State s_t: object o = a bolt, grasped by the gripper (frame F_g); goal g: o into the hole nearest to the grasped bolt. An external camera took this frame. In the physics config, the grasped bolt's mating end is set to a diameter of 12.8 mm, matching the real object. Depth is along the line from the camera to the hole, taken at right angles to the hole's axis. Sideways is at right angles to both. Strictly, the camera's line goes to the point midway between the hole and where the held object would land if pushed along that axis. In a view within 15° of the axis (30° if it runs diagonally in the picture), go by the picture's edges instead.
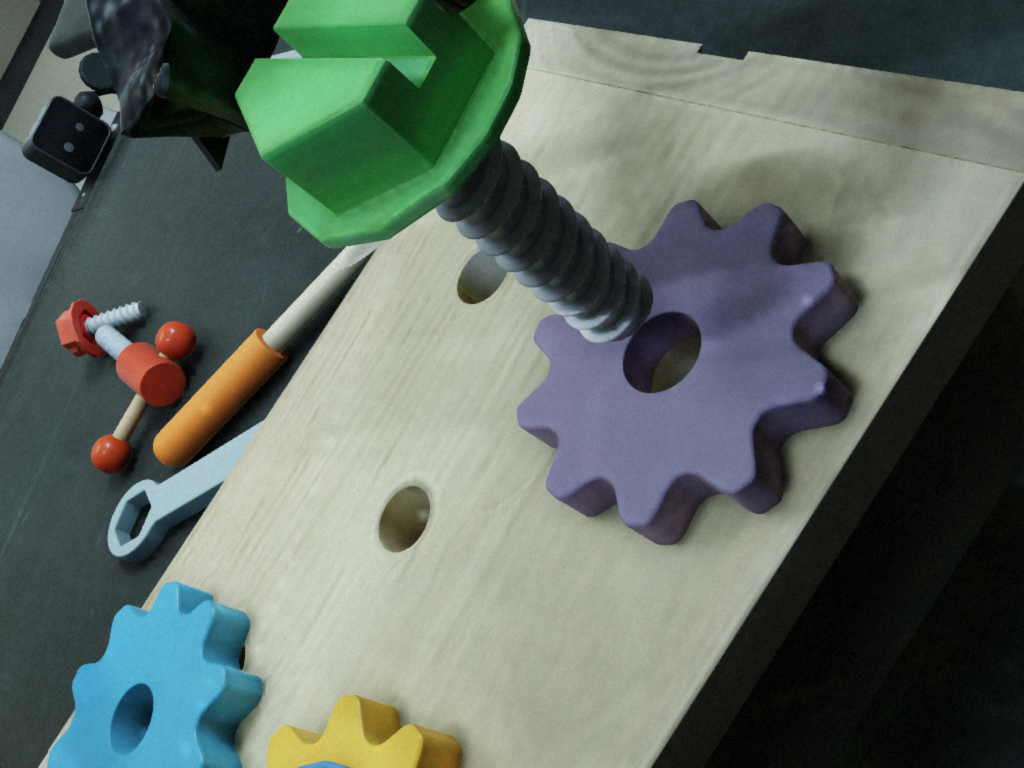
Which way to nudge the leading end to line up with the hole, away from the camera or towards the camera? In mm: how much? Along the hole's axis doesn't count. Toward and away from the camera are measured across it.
towards, 1.4 mm
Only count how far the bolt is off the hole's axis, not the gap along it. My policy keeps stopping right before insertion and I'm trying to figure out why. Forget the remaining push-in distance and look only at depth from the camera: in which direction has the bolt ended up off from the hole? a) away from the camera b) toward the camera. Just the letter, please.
a
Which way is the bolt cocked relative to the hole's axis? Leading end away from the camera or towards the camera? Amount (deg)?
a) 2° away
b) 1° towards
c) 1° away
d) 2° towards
a
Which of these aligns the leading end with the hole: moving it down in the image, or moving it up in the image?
down
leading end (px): (620, 307)
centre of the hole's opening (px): (660, 351)
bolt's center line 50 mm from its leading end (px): (386, 92)
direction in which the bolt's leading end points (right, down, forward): [0.58, 0.41, 0.70]
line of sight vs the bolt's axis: 44°
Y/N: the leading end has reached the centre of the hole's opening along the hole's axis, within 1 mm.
no
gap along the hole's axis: 10.9 mm
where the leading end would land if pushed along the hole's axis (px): (660, 341)
